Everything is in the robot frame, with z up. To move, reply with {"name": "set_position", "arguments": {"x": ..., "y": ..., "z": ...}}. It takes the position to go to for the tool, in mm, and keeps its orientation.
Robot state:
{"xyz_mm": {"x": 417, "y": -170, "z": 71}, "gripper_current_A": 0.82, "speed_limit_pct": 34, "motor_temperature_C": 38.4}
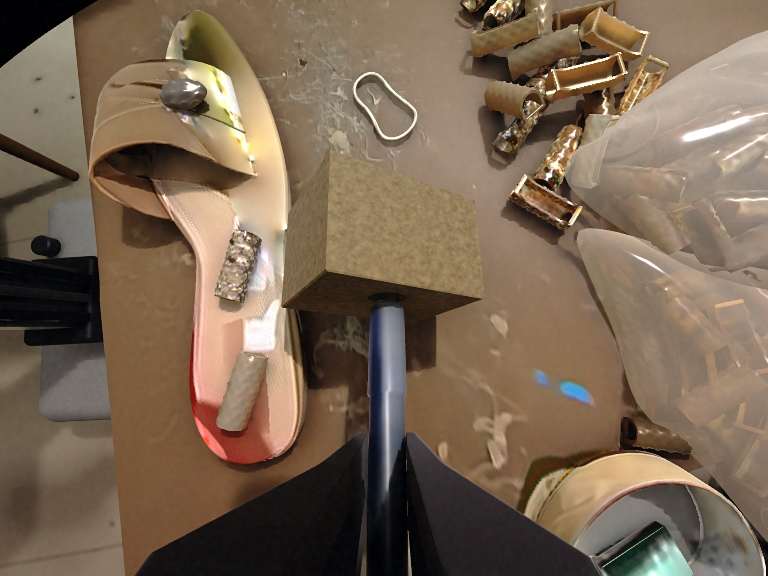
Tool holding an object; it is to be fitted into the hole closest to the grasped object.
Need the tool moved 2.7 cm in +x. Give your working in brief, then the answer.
Now at {"x": 417, "y": -170, "z": 71}
Move by {"x": 27, "y": 0, "z": 0}
x: 417 + 27 = 444
y: -170 + 0 = -170
z: 71 + 0 = 71
Answer: {"name": "set_position", "arguments": {"x": 444, "y": -170, "z": 71}}
